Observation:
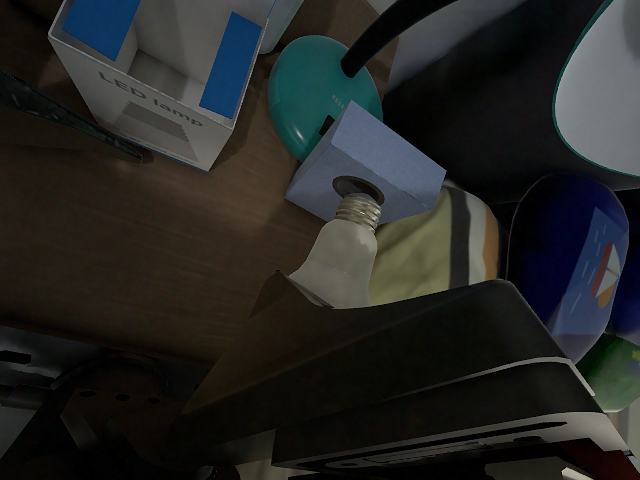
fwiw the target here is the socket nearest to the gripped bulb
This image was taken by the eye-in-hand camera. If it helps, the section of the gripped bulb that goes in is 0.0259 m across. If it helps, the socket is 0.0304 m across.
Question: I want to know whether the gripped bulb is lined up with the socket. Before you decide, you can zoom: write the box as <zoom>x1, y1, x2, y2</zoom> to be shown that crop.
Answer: <zoom>270, 90, 490, 310</zoom>
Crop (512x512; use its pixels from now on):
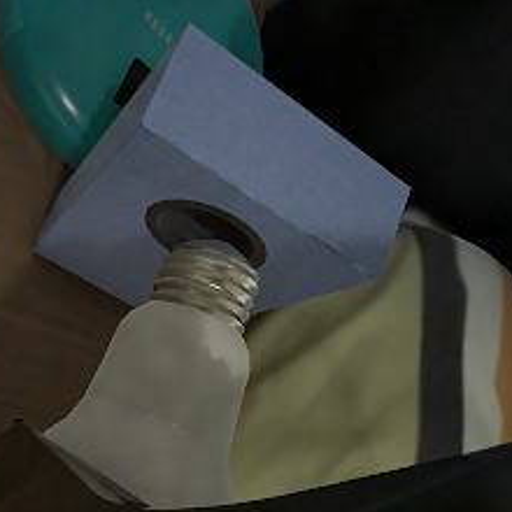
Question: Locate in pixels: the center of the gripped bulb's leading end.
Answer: (220, 246)
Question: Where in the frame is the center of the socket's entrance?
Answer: (204, 238)
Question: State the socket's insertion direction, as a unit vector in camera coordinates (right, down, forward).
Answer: [0.39, -0.89, 0.24]
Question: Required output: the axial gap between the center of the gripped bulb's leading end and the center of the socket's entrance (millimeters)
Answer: 9.7
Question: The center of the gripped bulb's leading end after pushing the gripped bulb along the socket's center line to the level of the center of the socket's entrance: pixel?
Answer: (233, 215)
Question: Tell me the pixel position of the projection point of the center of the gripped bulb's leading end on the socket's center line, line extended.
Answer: (192, 266)
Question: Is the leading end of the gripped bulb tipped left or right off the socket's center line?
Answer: Left
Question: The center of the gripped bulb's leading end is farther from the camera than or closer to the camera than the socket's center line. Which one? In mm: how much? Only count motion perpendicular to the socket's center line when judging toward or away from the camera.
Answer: 18.1 mm closer
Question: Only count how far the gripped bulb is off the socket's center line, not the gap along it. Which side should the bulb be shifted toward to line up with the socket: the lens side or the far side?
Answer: the far side
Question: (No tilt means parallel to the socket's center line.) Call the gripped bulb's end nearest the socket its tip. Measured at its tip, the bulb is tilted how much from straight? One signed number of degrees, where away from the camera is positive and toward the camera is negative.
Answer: -6°
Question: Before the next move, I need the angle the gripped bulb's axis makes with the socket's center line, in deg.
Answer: 6
